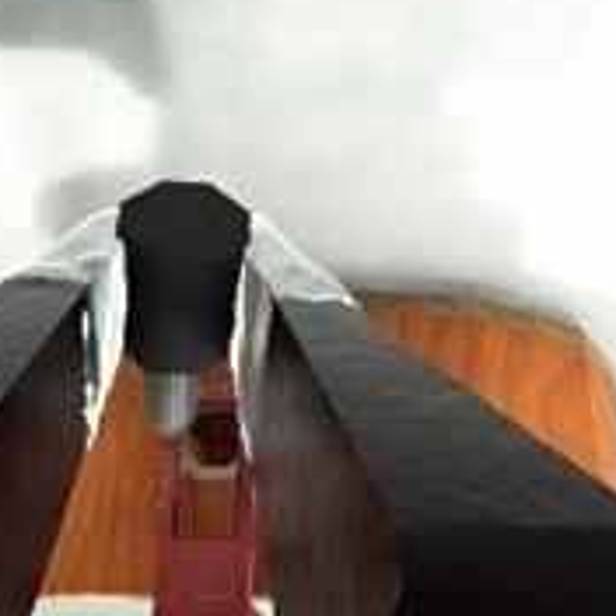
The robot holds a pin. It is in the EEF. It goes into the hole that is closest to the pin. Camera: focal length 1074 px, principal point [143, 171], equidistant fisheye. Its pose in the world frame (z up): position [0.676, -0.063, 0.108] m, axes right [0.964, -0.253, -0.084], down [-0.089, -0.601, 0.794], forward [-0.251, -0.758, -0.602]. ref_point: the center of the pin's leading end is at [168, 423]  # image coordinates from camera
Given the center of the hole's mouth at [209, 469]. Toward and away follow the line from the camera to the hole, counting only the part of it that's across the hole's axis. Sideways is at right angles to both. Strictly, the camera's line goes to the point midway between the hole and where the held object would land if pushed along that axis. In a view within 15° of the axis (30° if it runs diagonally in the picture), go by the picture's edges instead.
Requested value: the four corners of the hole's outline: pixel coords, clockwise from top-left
[184, 406], [241, 404], [234, 536], [174, 537]
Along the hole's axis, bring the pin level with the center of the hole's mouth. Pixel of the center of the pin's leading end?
[199, 478]
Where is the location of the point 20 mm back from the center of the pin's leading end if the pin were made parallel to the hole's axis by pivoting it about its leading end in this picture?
[134, 364]
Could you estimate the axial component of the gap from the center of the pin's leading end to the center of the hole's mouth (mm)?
22.9 mm
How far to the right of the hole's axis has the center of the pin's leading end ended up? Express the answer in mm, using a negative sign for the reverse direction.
-2.2
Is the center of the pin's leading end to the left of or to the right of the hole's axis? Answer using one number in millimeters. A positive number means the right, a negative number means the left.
-2.2
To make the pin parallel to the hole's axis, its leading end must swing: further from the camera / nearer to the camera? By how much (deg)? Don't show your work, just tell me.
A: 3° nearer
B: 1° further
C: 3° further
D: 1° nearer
C
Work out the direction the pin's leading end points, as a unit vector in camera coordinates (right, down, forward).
[-0.03, 0.76, 0.64]
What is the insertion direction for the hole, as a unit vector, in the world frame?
[0.00, -1.00, 0.00]
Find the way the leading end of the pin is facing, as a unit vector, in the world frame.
[-0.26, -0.94, 0.22]
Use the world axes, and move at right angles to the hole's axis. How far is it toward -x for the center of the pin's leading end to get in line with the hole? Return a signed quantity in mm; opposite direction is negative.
-1.6
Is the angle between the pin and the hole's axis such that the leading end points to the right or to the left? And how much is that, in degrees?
left, 19°
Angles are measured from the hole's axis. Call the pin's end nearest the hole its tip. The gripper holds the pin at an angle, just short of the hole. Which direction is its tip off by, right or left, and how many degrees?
Left, 19 degrees
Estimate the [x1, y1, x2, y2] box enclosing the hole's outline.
[174, 404, 241, 537]
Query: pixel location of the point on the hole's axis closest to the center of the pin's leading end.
[178, 414]
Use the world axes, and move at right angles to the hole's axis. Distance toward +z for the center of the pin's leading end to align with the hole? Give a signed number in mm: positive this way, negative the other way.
-1.6
